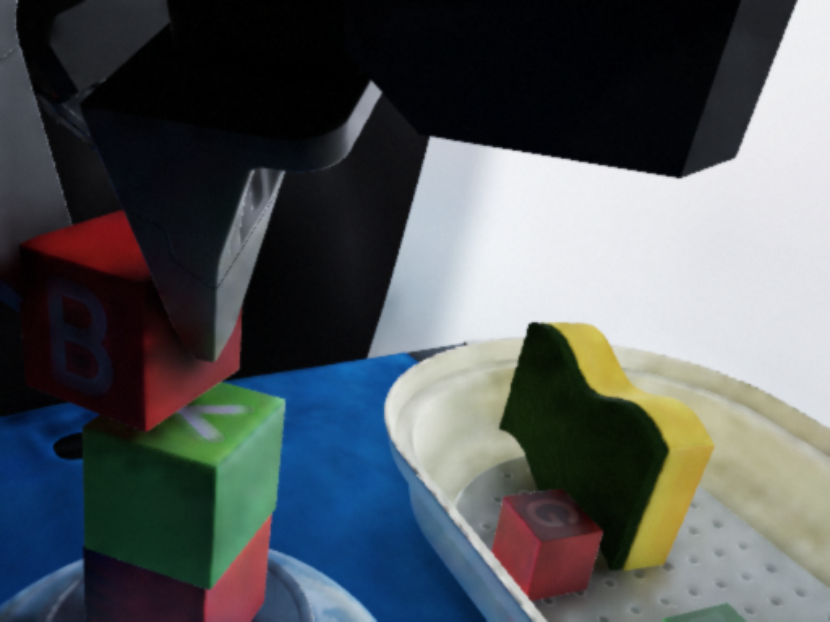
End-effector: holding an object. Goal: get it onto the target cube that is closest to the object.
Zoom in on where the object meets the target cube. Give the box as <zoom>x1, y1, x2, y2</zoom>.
<zoom>0, 60, 510, 570</zoom>
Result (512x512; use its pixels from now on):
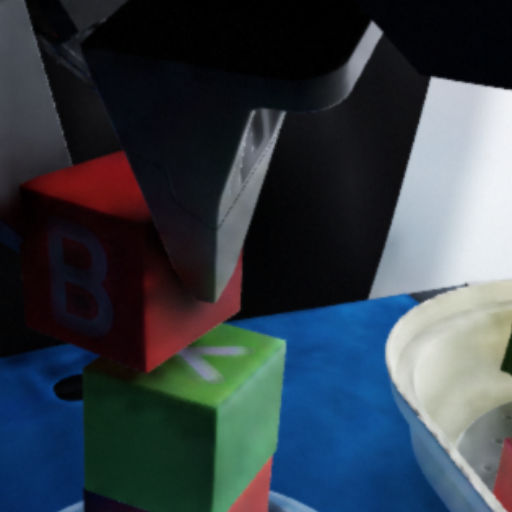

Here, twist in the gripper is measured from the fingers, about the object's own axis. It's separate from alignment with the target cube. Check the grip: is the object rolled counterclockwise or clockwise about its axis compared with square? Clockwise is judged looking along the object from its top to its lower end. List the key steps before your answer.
Across its lower end, its midline runs from (82, 298) to (197, 341)
Square in the fingers, that would run from (71, 304) to (206, 334)
So it's rolled about 12° clockwise
=> Clockwise

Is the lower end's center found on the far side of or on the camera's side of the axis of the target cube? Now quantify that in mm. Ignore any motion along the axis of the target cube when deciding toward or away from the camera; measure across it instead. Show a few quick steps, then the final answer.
Lower end at (138, 319), target cube at (191, 352)
Gap along the axis ≈ 4.7 mm
Pushed straight on, it lands at (137, 339)
Its miss has a component of 13.7 px away from the camera
Scale that way ≈ 2.45 px/mm
Offset = 13.7 / 2.45 = 5.6 mm
=> Far side, 5.6 mm

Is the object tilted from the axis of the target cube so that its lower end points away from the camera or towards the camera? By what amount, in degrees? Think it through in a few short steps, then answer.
If it were straight, the object would be seen about 62° from end-on
It's seen about 60° from end-on
Its top leans 62 - 60 = 2° towards the camera, so its lower end points away from the camera
=> Away, 2 deg

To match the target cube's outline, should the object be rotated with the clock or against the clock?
against
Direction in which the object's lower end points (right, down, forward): [-0.13, 0.90, 0.41]
